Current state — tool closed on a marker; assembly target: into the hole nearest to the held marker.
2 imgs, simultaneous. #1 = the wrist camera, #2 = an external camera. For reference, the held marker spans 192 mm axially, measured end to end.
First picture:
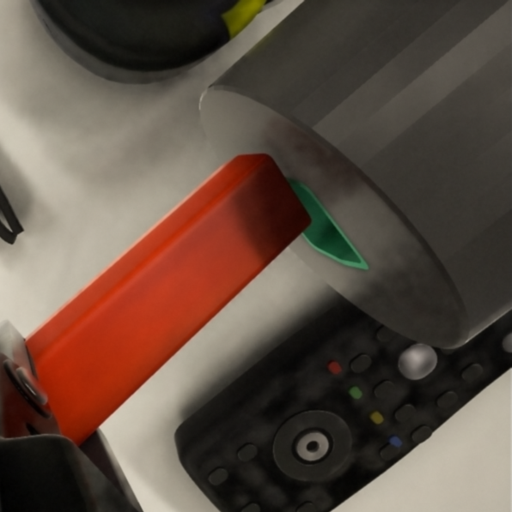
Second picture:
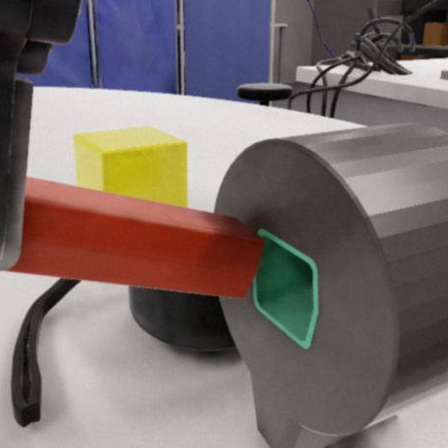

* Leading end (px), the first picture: [264, 192]
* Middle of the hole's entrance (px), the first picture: [309, 219]
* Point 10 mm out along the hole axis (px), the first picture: [273, 249]
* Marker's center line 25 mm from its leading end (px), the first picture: [181, 268]
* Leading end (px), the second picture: [239, 256]
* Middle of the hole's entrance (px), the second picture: [282, 286]
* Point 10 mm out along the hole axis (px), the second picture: [248, 295]
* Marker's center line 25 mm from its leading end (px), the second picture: [153, 243]
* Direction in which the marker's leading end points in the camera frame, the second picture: [0.86, 0.17, 0.47]
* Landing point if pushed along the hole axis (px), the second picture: [254, 253]
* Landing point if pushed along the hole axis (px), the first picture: [283, 177]

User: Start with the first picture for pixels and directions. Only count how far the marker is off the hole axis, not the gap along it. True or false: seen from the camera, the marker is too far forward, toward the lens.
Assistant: True

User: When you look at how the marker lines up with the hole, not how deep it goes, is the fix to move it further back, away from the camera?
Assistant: Yes

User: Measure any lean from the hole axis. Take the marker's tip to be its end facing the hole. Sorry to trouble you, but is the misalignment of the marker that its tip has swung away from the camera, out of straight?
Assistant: Yes

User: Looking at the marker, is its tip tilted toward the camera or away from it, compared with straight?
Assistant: away
